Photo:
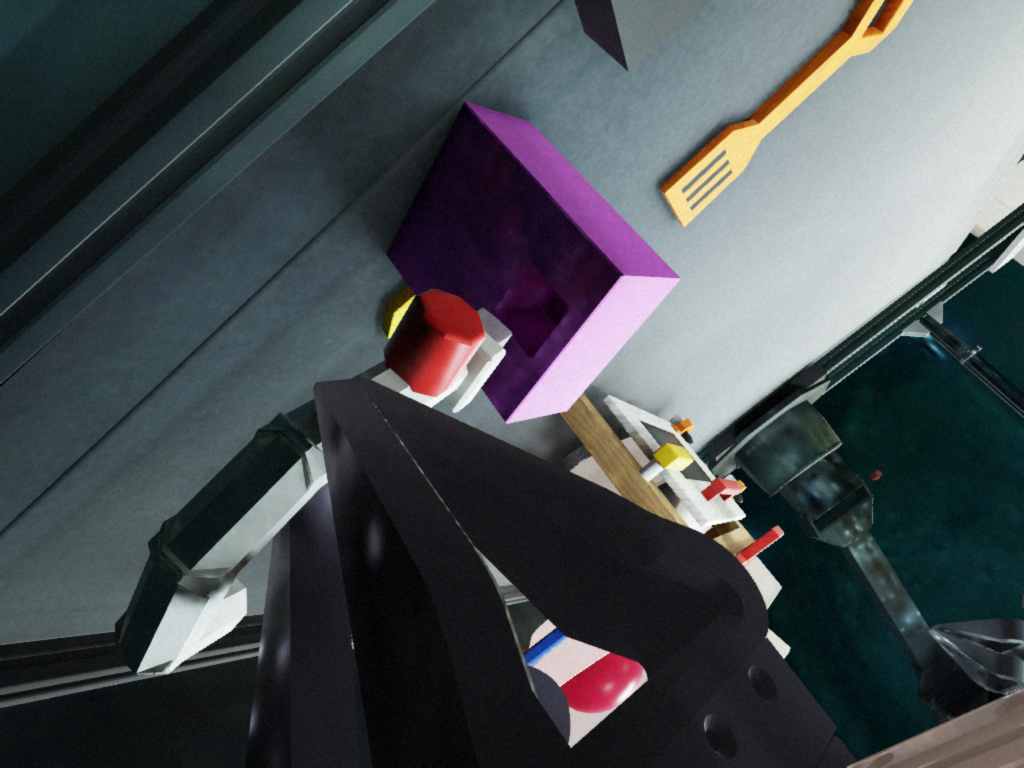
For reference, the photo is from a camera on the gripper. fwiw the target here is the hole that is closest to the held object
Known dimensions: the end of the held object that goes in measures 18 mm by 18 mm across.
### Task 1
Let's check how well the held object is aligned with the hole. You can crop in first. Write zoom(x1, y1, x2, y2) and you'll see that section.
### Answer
zoom(260, 100, 720, 560)
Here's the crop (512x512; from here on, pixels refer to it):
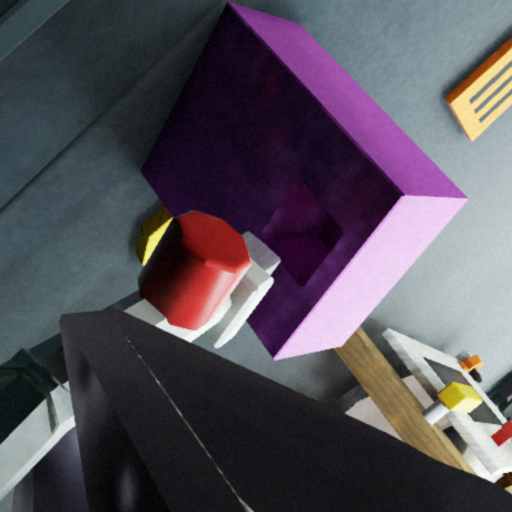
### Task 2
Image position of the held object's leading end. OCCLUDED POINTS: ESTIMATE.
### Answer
(261, 256)
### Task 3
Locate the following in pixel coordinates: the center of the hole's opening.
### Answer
(300, 233)
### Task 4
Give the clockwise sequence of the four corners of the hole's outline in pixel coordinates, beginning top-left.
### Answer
(298, 176), (345, 232), (301, 289), (259, 235)
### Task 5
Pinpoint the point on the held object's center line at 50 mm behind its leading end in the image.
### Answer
(130, 338)
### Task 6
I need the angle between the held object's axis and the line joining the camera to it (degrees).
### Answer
31°
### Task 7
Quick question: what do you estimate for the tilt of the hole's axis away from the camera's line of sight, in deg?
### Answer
40°
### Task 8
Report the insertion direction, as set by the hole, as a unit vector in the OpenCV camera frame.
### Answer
[0.67, -0.10, 0.74]
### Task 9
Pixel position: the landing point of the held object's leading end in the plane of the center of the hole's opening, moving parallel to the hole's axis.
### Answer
(317, 253)
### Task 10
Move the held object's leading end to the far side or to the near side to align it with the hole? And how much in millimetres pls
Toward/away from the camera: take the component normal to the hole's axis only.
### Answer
Far side, 5.3 mm
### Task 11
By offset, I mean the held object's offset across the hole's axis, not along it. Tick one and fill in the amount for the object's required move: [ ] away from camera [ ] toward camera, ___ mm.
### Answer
Away from camera, 5.3 mm
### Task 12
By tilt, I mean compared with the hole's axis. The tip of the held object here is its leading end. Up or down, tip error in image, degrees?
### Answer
Up 14°
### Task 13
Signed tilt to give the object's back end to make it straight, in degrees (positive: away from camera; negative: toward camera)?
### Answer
+16°
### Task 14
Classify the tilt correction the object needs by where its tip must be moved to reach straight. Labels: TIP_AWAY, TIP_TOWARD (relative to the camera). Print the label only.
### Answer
TIP_TOWARD
